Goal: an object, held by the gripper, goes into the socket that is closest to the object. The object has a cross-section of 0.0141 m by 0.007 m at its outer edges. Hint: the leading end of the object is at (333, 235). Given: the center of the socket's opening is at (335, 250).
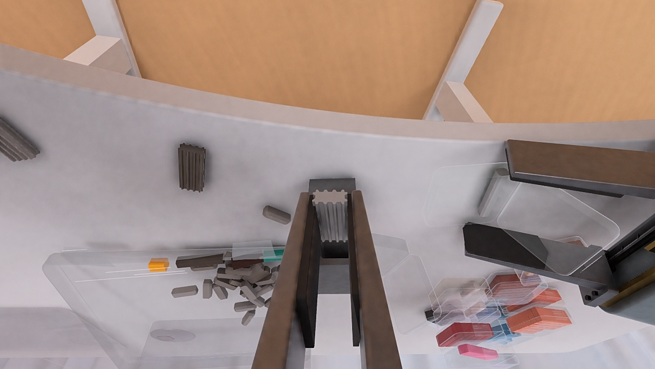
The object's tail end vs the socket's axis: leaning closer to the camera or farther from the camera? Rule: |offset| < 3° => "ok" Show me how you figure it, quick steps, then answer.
Leading end at (333, 235)
30 mm back along its center line: (330, 204)
If it were straight, that would be at (331, 197)
The difference has a component of 6.7 px closer to the camera
At about 1.81 px/mm, that's 6.7 / 1.81 = 3.7 mm
Its tail end leans asin(3.7 / 30) = 7° that way, so its leading end points farther from the camera
=> closer

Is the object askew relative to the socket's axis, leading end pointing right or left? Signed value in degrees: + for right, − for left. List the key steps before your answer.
Leading end at (333, 235)
30 mm back along its center line: (330, 204)
If it were straight, that would be at (331, 197)
The difference has a component of 1.2 px left
At about 2.35 px/mm, that's 1.2 / 2.35 = 0.5 mm
Its tail end leans asin(0.5 / 30) = 1° that way, so its leading end points right
=> 1
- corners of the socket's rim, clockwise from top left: (320, 242), (351, 241), (352, 258), (319, 258)
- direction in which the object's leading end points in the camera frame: [0.06, 0.59, 0.81]
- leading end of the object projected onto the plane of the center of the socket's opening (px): (334, 250)
